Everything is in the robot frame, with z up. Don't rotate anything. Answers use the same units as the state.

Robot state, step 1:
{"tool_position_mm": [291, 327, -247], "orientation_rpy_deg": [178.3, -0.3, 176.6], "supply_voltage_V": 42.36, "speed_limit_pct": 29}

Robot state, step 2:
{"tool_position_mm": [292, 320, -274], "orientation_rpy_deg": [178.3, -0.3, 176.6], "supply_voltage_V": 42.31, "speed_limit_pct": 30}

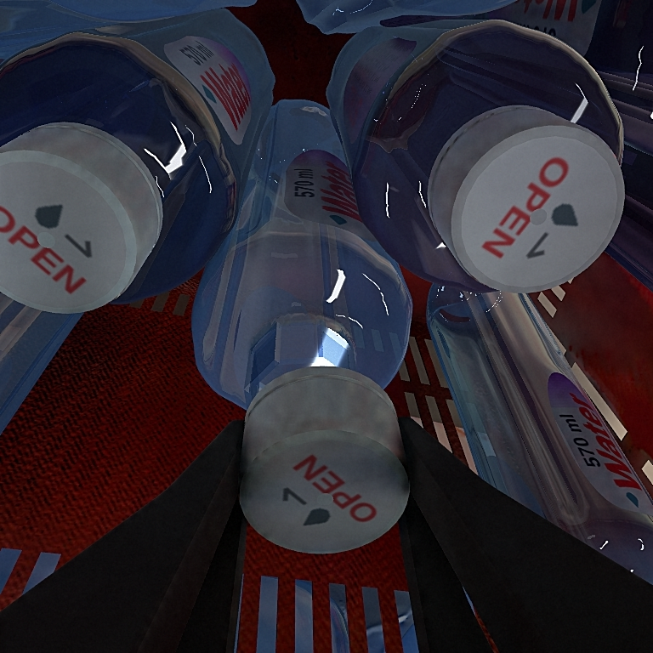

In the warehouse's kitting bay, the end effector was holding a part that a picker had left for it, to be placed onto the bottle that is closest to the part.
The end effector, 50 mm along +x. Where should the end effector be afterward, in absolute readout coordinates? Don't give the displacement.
[342, 320, -274]

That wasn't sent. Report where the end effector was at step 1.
[291, 327, -247]
